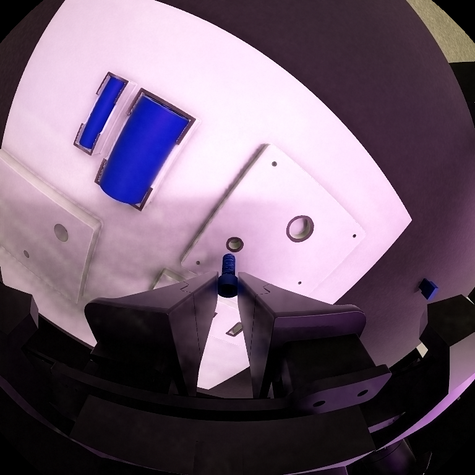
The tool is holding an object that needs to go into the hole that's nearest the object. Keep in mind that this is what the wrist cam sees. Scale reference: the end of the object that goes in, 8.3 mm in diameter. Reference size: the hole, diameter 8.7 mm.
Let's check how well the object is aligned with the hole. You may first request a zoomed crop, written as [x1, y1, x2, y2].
[190, 220, 290, 320]
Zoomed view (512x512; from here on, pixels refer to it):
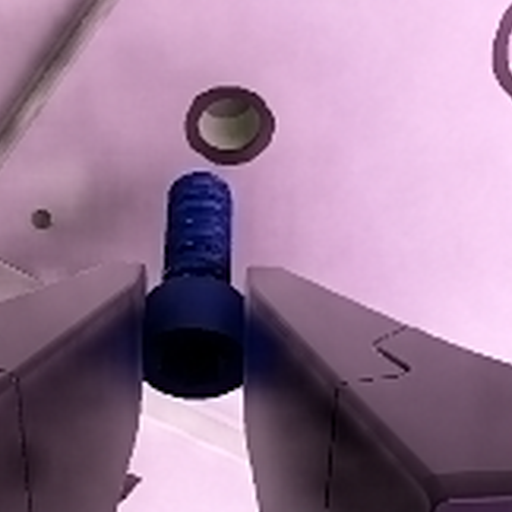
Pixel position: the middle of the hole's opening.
(229, 126)
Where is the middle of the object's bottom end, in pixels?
(200, 195)
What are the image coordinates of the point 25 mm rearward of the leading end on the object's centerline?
(194, 344)
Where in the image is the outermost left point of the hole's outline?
(198, 128)
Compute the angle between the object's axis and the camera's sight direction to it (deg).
42 deg
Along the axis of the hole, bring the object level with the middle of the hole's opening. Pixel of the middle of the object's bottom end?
(197, 135)
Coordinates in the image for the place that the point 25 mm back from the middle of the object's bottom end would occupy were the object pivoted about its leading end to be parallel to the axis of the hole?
(206, 321)
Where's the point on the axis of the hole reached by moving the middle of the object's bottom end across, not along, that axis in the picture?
(235, 186)
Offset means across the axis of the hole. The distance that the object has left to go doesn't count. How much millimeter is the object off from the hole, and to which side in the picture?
5 mm to the left
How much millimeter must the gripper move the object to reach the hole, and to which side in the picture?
5 mm to the right
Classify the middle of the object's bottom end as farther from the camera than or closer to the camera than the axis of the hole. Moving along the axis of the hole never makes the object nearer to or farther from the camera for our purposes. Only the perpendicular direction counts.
Farther
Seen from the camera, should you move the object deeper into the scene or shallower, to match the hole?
Shallower
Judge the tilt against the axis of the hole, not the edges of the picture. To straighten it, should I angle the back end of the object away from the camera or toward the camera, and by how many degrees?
Toward the camera, 8 degrees
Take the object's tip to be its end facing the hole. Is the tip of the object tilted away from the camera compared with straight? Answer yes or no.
no
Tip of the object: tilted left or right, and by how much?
Right by 4°
